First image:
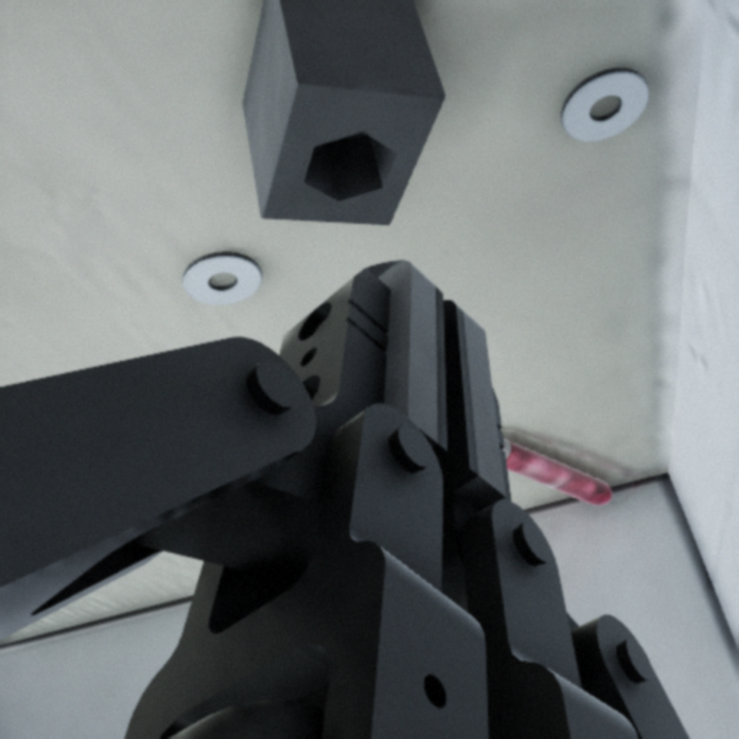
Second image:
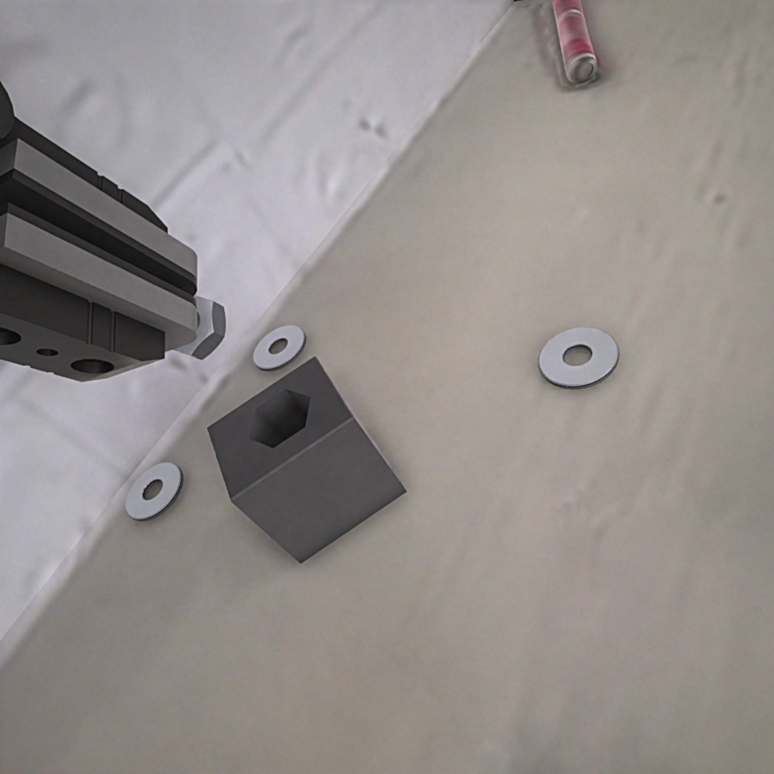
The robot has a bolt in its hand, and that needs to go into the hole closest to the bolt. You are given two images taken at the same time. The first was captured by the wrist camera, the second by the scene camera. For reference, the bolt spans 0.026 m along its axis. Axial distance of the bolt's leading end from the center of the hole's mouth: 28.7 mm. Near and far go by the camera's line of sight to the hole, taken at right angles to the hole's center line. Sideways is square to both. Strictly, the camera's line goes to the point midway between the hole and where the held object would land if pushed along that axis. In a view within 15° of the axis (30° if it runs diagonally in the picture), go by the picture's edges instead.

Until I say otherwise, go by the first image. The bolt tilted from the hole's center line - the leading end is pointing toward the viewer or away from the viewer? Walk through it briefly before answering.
If it were straight, the bolt would be seen about 54° from end-on
It's seen about 33° from end-on
Its rear end leans 54 - 33 = 21° toward the viewer, so its leading end points away from the viewer
Answer: away
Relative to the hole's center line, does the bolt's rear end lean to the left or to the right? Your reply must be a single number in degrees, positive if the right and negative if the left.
-9
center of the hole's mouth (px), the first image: (350, 168)
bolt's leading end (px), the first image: (392, 292)
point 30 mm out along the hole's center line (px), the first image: (382, 300)
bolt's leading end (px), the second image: (203, 330)
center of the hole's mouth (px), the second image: (279, 417)
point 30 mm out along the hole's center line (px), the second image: (204, 329)
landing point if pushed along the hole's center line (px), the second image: (275, 414)
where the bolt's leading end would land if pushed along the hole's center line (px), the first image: (361, 166)
